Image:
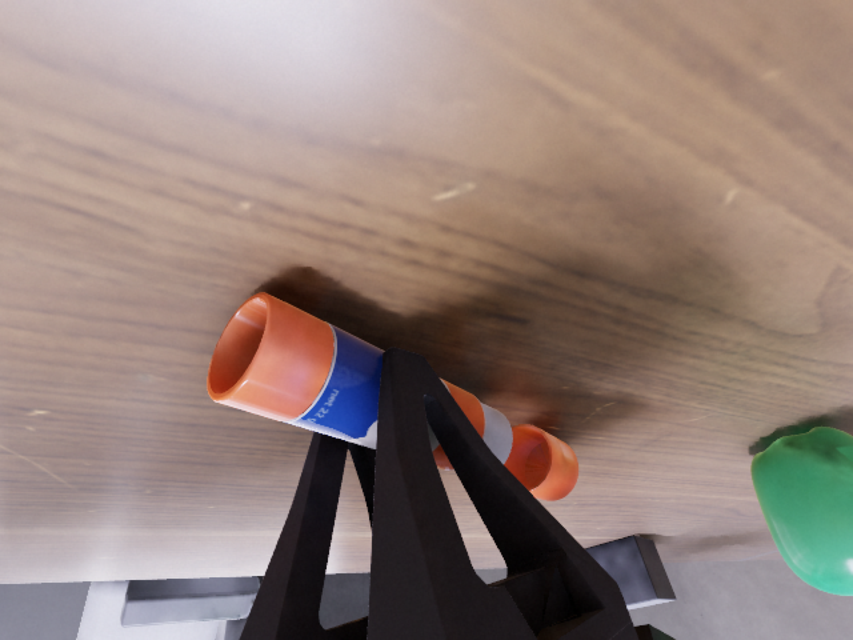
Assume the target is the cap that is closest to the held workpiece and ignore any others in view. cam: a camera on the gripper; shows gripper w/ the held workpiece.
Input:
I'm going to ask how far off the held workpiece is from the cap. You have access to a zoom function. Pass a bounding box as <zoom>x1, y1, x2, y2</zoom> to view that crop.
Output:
<zoom>260, 240, 660, 640</zoom>
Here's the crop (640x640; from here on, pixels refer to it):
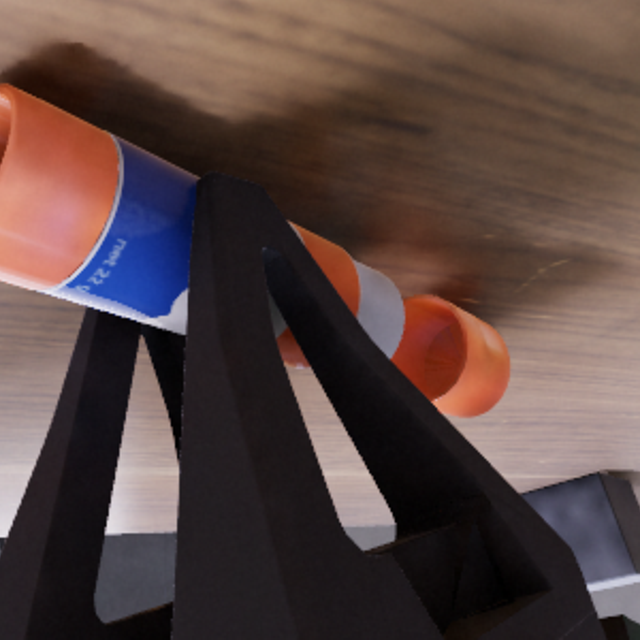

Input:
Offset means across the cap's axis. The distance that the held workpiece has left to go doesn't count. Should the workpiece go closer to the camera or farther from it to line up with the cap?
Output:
Farther

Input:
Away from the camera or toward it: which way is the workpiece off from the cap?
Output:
toward

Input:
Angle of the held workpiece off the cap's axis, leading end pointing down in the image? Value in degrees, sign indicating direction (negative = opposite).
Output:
-1
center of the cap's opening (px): [418, 347]
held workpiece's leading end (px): [358, 322]
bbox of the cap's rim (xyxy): [376, 297, 464, 399]
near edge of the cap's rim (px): [461, 365]
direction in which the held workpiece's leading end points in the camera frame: [0.66, 0.40, 0.63]
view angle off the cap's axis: 33°
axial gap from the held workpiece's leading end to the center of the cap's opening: 29 mm
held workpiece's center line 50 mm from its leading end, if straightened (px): [201, 257]
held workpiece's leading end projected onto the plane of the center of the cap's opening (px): [424, 349]
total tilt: 1°
